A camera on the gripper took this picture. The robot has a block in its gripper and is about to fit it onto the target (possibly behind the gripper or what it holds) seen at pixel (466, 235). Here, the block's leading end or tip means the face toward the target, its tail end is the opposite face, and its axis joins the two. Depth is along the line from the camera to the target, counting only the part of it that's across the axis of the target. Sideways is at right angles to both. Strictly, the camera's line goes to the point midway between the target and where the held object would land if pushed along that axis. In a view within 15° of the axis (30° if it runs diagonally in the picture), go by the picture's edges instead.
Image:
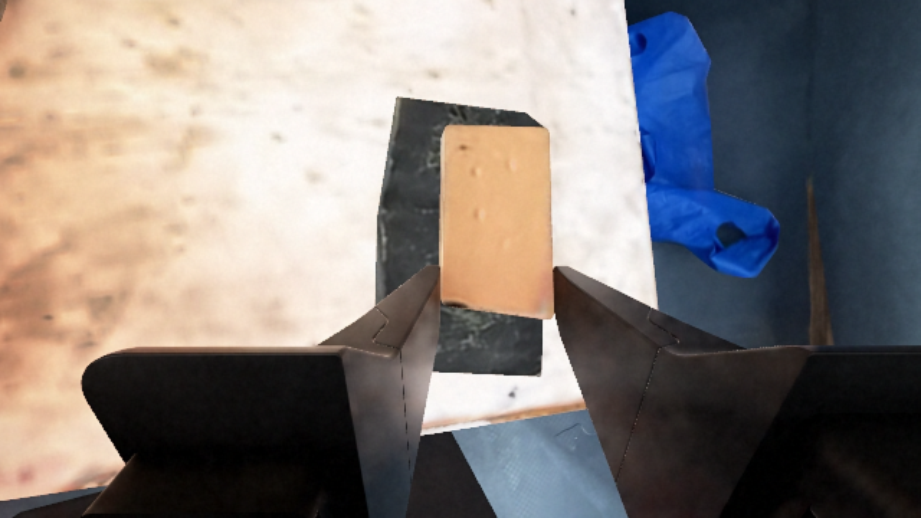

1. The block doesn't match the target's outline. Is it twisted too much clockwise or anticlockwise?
anticlockwise

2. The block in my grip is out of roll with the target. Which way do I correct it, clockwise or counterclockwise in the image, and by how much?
Clockwise, by 2°.

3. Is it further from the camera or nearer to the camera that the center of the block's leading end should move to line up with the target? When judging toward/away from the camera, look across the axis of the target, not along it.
nearer

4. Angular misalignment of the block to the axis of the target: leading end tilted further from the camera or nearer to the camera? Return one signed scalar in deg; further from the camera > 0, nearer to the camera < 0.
6

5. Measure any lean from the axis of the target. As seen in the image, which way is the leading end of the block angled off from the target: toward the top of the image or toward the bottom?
bottom

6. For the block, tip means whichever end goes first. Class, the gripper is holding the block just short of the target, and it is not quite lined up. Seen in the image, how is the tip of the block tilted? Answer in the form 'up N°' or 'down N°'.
down 9°
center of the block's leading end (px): [489, 220]
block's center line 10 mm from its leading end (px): [494, 211]
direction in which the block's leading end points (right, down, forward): [-0.06, 0.16, 0.99]
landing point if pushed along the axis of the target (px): [474, 228]
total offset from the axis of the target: 4.4 mm
